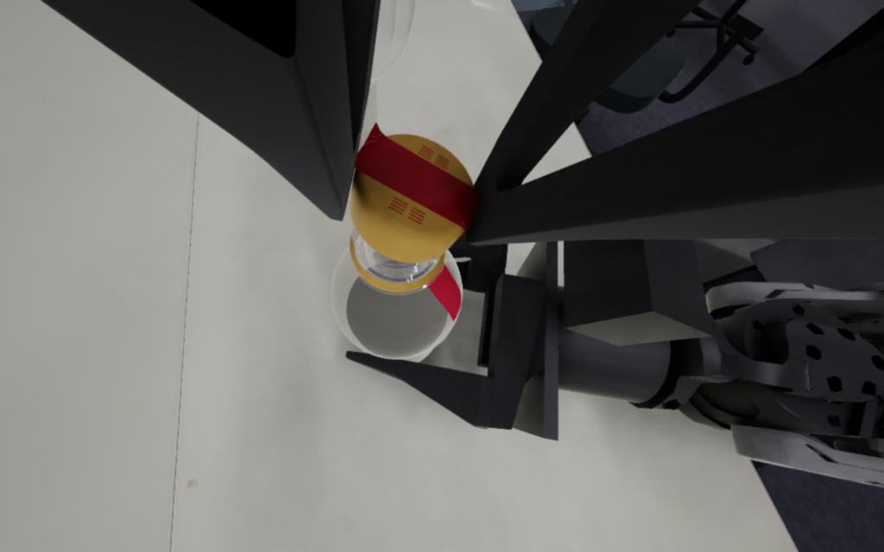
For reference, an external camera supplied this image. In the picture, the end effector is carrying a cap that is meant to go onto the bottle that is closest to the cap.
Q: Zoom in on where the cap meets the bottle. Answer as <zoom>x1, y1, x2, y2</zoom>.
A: <zoom>300, 130, 500, 330</zoom>
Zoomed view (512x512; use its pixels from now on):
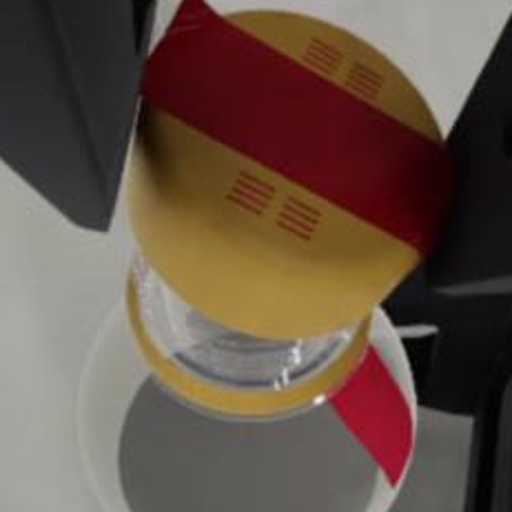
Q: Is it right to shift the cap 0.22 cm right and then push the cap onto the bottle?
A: No. That move goes the wrong way. Tilt the cap's back end 12.6 degrees left and 2.4 degrees to the far side, pivoting on its lower end. Move the cap 0.22 cm left. Then slide it straight on.
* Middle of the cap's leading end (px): x=274, y=208
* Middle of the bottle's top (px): x=253, y=236
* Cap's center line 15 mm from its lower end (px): x=318, y=119
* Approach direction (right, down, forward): [-0.15, 0.38, 0.91]
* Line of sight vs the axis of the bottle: 32.6 degrees
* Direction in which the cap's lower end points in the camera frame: [-0.36, 0.32, 0.88]
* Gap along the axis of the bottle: 0.55 cm
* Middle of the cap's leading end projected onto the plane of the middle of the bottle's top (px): x=272, y=237
